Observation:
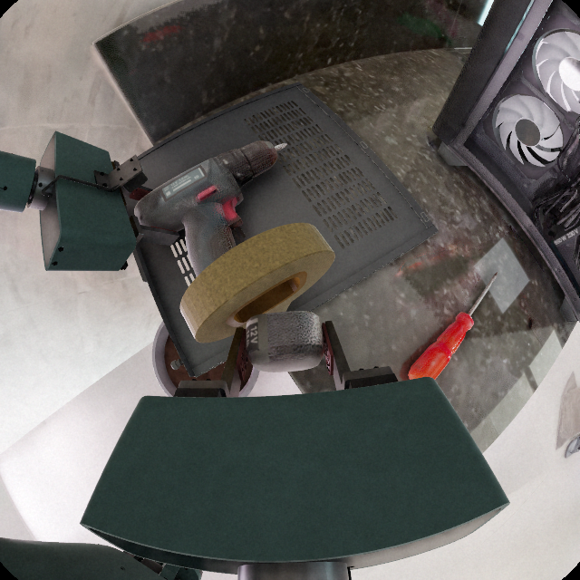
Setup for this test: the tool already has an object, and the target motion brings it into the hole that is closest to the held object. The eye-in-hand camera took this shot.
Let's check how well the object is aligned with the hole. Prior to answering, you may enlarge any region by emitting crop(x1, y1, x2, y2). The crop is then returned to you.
crop(210, 230, 350, 370)
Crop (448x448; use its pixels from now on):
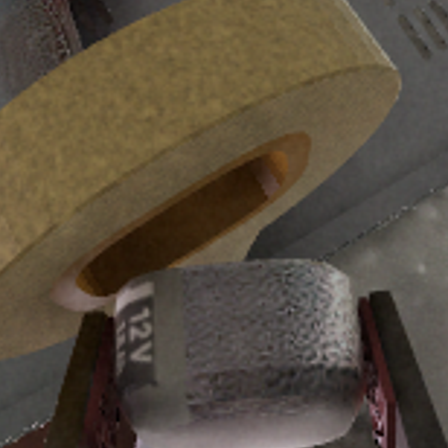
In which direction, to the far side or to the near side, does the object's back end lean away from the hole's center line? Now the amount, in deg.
near side, 19°
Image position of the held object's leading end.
[236, 306]
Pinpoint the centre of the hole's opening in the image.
[186, 229]
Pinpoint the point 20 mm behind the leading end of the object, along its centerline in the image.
[241, 389]
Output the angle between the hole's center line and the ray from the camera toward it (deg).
78°
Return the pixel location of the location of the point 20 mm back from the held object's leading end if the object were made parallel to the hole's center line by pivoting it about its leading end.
[283, 380]
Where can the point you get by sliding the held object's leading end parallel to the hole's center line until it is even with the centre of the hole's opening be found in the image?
[187, 228]
